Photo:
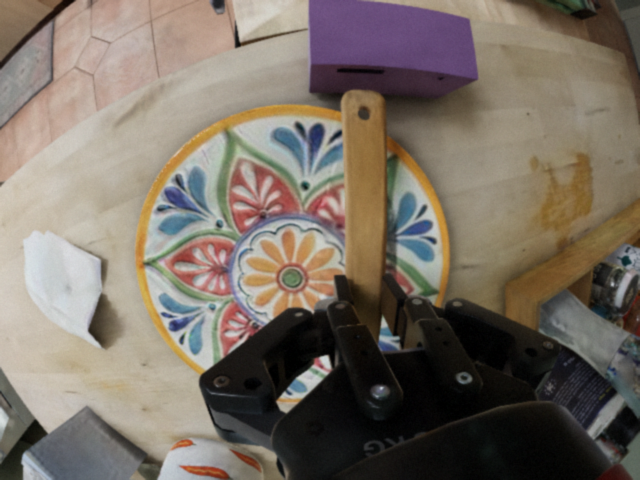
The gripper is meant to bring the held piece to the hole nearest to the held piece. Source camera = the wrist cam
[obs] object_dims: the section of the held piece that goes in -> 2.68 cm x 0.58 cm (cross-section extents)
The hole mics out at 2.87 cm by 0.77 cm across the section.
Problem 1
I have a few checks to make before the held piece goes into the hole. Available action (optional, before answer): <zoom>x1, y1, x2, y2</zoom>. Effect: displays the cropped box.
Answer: <zoom>220, 50, 450, 280</zoom>
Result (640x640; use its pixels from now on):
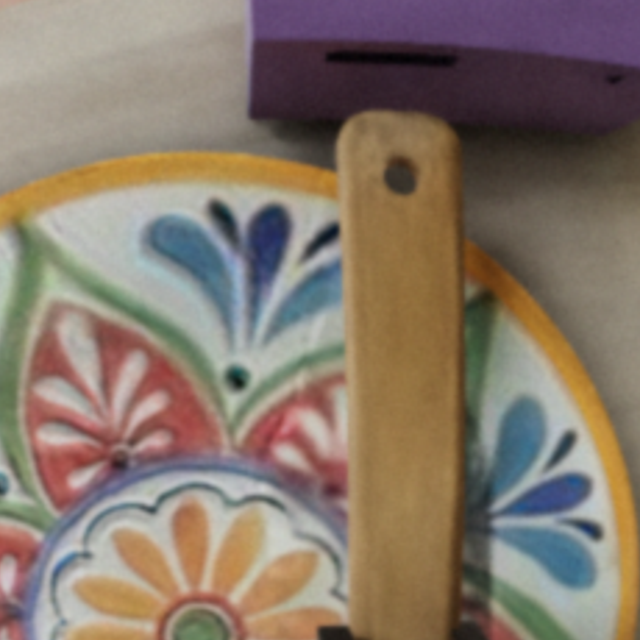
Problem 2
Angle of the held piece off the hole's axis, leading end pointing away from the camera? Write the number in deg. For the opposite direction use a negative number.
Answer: +8
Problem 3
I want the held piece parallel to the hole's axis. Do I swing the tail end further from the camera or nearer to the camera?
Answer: Further
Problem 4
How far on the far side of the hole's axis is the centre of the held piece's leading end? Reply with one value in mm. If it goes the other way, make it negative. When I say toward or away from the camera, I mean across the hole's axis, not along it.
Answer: +2.7
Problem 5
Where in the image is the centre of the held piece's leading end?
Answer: (397, 116)
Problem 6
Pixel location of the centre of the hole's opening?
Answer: (392, 58)
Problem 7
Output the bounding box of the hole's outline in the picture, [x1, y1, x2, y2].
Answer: [323, 50, 461, 67]
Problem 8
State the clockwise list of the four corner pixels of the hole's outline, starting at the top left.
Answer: (327, 50), (461, 56), (451, 67), (323, 62)
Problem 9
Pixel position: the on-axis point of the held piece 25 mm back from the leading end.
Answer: (400, 223)
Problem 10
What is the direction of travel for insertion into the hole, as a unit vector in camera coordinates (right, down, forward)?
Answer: [-0.03, -0.97, -0.24]
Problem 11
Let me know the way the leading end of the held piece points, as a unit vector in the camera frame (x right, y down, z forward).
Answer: [0.00, -0.99, -0.10]
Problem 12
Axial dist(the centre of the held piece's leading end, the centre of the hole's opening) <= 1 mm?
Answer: No
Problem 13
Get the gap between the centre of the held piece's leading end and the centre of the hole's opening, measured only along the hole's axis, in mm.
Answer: 13.0 mm
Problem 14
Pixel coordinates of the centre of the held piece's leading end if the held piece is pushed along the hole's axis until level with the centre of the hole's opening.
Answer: (394, 62)
